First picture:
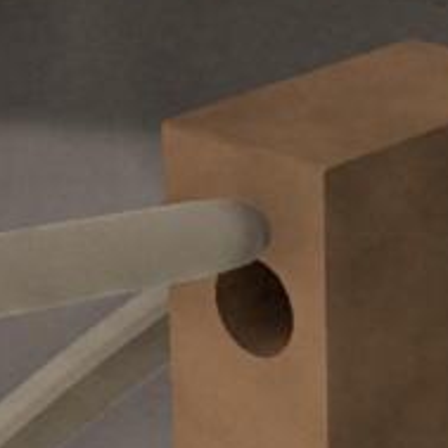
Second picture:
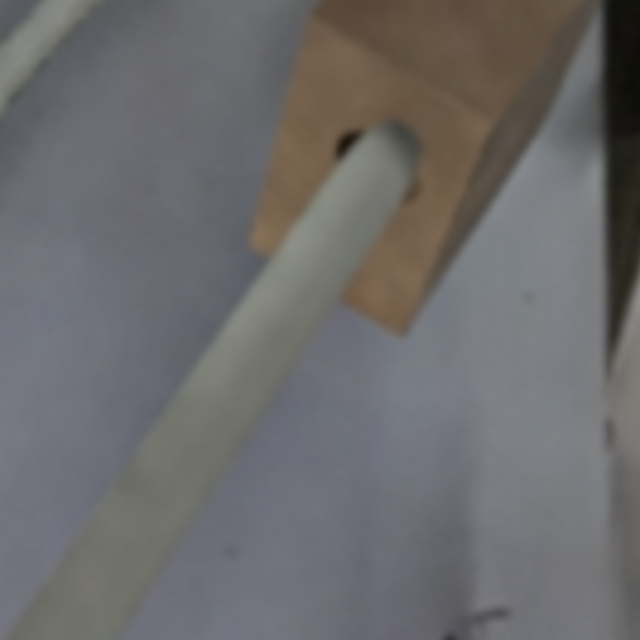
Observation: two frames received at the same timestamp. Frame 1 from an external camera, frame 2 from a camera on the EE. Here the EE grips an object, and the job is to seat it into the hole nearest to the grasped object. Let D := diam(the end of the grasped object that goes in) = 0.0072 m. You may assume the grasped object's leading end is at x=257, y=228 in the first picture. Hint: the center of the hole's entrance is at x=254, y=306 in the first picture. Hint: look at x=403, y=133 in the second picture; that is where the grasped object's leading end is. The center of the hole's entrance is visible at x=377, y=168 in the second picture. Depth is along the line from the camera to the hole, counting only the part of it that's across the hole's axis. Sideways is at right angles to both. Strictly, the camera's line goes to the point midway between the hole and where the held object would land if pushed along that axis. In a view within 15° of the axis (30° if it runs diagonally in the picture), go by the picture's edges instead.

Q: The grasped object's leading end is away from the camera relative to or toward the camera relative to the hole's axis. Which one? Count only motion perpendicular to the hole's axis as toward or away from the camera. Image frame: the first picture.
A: Toward
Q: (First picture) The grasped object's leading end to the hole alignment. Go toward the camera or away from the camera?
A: Away
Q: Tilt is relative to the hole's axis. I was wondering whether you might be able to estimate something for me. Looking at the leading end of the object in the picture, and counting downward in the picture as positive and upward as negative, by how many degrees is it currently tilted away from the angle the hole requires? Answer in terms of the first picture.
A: +7°
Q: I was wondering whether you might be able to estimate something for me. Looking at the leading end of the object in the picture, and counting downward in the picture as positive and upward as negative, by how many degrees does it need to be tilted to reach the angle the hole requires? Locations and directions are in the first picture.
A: -7°
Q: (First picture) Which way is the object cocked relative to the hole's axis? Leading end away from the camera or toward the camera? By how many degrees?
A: Away, 8°
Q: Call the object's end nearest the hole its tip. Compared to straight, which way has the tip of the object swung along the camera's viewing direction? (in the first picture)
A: Away from the camera
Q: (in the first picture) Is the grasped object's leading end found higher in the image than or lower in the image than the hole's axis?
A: Higher
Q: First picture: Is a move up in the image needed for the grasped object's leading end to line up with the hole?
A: No
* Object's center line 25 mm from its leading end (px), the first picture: x=76, y=261
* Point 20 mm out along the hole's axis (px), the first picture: x=104, y=368
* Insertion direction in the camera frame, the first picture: [0.60, -0.30, 0.74]
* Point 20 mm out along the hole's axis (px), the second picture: x=279, y=303
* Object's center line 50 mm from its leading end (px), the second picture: x=163, y=489
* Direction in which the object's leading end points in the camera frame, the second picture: [0.39, -0.57, 0.73]
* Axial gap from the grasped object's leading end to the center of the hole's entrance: 0.7 mm
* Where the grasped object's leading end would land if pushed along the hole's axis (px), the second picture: x=406, y=129
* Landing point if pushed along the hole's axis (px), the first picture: x=262, y=226
